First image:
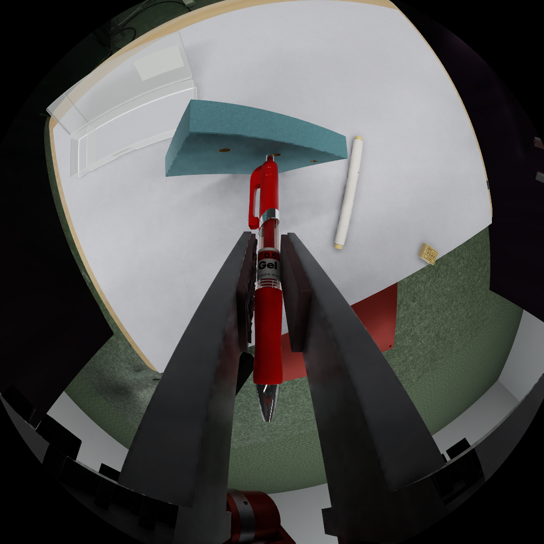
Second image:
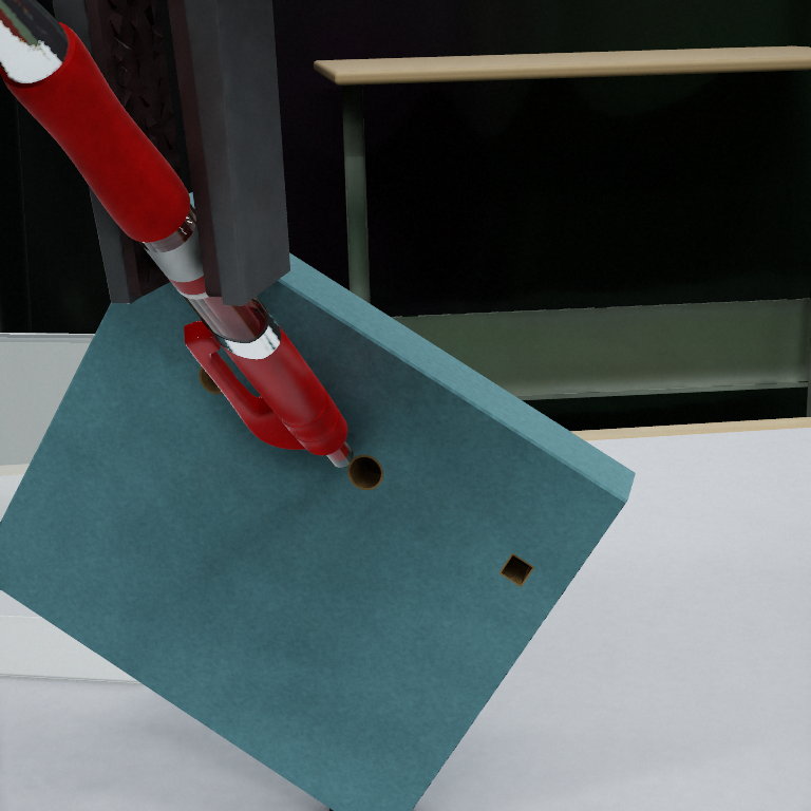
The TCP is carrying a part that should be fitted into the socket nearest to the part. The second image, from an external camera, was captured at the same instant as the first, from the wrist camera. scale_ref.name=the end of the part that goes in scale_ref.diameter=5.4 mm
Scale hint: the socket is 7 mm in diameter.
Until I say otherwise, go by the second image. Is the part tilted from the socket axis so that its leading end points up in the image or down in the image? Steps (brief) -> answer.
Leading end at [343, 458]
50 mm back along its center line: [261, 349]
If it were straight, that would be at [267, 540]
The difference has a component of 170.1 px up in the image
At about 5.22 px/mm, that's 170.1 / 5.22 = 32.6 mm
Its rear end leans asin(32.6 / 50) = 41° that way, so its leading end points down in the image
Answer: Down
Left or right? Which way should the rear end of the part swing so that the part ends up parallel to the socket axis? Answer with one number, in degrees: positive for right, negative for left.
5
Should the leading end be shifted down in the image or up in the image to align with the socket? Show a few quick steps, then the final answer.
Leading end at [343, 458], socket at [365, 472]
Gap along the axis ≈ 1.6 mm
Pushed straight in, it lands at [345, 456]
Its miss has a component of 14.6 px up in the image
Scale that way ≈ 4.42 px/mm
Offset = 14.6 / 4.42 = 3.3 mm
Answer: Down
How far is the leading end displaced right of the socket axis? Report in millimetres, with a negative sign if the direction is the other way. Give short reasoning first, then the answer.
Leading end at [343, 458], socket at [365, 472]
Gap along the axis ≈ 1.6 mm
Pushed straight in, it lands at [345, 456]
Its miss has a component of 19.5 px left
Scale that way ≈ 4.5 px/mm
Offset = 19.5 / 4.5 = 4.3 mm
Answer: -4.3
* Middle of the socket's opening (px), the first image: [275, 154]
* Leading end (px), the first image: [270, 155]
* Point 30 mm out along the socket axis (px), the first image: [277, 195]
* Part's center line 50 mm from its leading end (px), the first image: [269, 208]
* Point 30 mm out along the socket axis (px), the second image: [324, 519]
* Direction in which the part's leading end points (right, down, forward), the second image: [0.26, 0.43, 0.86]
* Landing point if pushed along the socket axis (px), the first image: [269, 153]
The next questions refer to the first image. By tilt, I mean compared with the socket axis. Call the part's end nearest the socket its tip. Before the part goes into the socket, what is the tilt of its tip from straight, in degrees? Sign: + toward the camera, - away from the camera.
-41°
